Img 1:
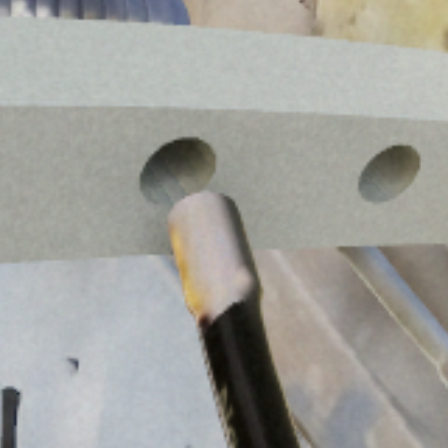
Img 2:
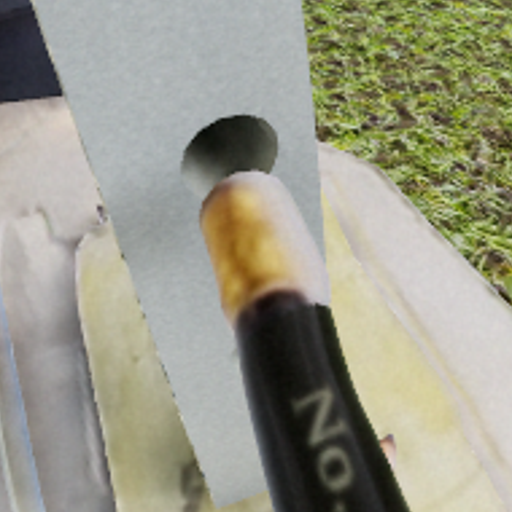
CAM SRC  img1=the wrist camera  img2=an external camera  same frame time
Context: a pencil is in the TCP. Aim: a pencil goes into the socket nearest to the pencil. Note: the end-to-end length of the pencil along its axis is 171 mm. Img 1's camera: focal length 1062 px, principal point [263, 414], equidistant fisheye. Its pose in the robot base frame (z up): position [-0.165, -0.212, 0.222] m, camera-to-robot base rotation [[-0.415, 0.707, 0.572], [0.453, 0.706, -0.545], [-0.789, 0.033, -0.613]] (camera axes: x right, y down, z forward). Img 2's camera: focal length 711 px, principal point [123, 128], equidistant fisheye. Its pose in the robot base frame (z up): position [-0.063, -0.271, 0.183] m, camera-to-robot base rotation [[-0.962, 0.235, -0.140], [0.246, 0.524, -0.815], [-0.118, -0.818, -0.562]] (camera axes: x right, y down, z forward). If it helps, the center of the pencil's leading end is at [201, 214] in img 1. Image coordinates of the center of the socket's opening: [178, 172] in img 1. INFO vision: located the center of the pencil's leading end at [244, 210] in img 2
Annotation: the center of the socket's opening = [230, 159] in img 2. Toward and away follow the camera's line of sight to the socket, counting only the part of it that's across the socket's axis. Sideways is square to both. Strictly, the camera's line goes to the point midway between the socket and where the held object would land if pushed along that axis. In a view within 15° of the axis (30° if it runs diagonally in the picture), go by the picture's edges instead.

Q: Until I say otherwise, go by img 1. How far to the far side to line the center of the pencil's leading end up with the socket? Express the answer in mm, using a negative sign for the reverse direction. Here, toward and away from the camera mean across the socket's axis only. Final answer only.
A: -1.8
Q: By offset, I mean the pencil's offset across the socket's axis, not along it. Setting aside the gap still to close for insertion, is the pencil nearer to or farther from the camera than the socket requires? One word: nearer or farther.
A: farther
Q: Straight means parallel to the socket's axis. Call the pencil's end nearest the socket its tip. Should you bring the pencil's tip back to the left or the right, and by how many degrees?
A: The left, 12°
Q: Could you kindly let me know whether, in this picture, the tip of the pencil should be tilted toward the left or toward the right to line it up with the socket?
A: The tip should be tilted toward the left.
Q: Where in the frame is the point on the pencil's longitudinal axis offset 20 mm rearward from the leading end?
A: [230, 305]
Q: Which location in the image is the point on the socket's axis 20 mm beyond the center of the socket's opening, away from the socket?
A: [229, 246]
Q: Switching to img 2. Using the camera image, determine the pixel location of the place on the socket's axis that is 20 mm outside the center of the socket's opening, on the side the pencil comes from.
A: [292, 258]
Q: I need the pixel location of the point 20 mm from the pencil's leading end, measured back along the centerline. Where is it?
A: [287, 312]
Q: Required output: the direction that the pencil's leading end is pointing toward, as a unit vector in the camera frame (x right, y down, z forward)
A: [-0.08, -0.42, 0.91]
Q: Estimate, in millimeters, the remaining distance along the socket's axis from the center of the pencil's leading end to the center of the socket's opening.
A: 9.4 mm
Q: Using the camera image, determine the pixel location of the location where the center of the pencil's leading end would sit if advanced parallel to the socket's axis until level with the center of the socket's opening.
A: [218, 167]
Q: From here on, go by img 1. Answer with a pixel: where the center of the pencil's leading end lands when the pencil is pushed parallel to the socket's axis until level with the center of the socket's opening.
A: [178, 181]
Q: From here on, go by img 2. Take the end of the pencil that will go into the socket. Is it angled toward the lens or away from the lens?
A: Away from the lens
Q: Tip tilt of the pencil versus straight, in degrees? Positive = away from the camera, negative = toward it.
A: +12°
